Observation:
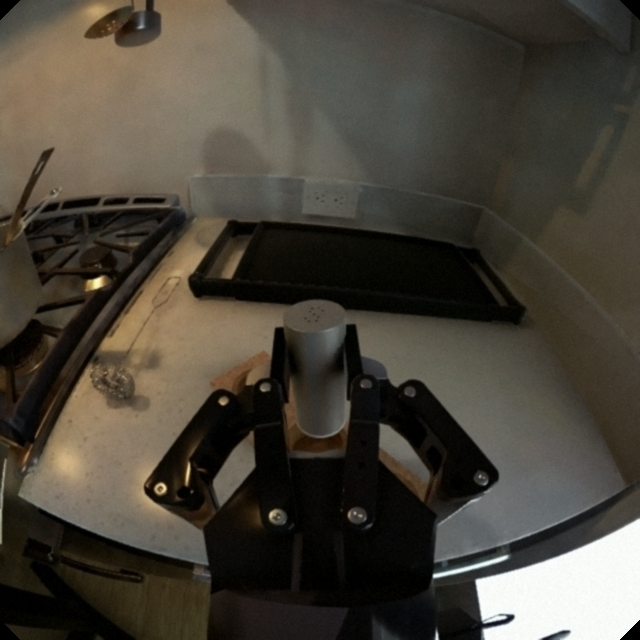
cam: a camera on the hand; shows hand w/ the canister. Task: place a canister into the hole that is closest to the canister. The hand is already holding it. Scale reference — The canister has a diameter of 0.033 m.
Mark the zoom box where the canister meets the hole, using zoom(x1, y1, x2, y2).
zoom(230, 280, 460, 510)
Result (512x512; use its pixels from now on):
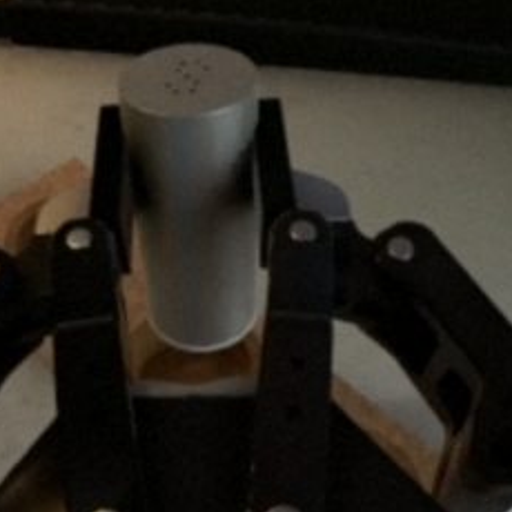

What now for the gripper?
Tilt the canister's upper end 9.3° right and 6.5° towards the camera, pivoting on its leading end. Shift the canister 2.2 mm towards the camera. Then push it straight in.

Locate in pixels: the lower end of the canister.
[202, 308]

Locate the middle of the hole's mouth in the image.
[194, 363]

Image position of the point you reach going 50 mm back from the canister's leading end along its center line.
[193, 179]

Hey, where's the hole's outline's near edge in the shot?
[184, 414]

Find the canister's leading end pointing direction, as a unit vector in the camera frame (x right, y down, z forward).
[0.05, 0.85, 0.52]

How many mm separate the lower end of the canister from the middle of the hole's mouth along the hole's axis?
32.2 mm

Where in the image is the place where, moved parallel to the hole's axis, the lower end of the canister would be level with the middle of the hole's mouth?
[192, 357]

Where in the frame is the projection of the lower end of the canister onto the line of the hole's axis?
[204, 314]
